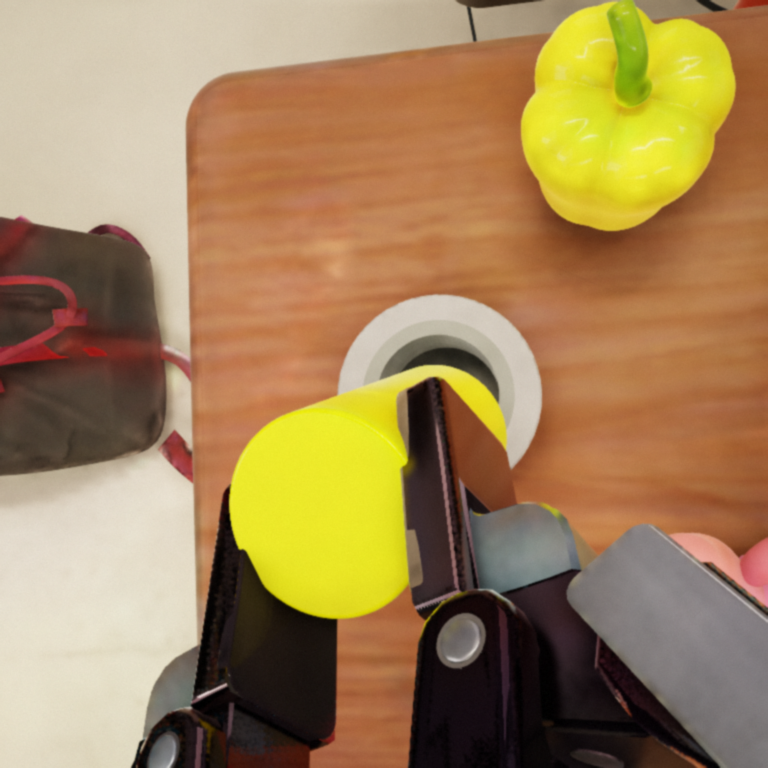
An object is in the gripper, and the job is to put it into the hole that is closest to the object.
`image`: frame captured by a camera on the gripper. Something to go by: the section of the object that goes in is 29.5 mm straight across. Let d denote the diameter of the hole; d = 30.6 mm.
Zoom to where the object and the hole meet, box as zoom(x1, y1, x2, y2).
zoom(240, 250, 640, 650)
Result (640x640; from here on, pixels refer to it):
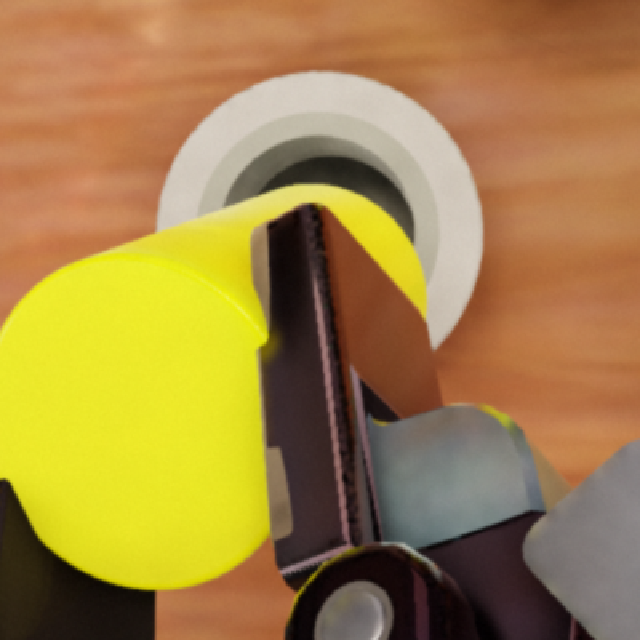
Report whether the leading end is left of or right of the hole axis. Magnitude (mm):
right, 2.8 mm
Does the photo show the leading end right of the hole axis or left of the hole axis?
right
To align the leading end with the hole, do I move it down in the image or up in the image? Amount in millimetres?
up, 10.5 mm
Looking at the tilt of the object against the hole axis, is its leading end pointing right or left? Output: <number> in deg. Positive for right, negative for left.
10.3
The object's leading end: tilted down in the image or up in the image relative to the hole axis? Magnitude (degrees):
up, 11.5°
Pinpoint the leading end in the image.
(314, 297)
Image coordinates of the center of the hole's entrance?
(315, 232)
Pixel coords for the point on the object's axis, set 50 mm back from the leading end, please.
(166, 398)
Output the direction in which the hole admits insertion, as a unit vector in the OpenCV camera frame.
[0.16, 0.08, 0.98]
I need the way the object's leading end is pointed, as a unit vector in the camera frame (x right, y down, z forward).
[0.33, -0.12, 0.94]
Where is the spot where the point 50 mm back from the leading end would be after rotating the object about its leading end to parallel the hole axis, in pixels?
(261, 288)
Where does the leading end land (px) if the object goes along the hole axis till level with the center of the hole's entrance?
(333, 300)
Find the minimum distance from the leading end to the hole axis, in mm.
10.9 mm
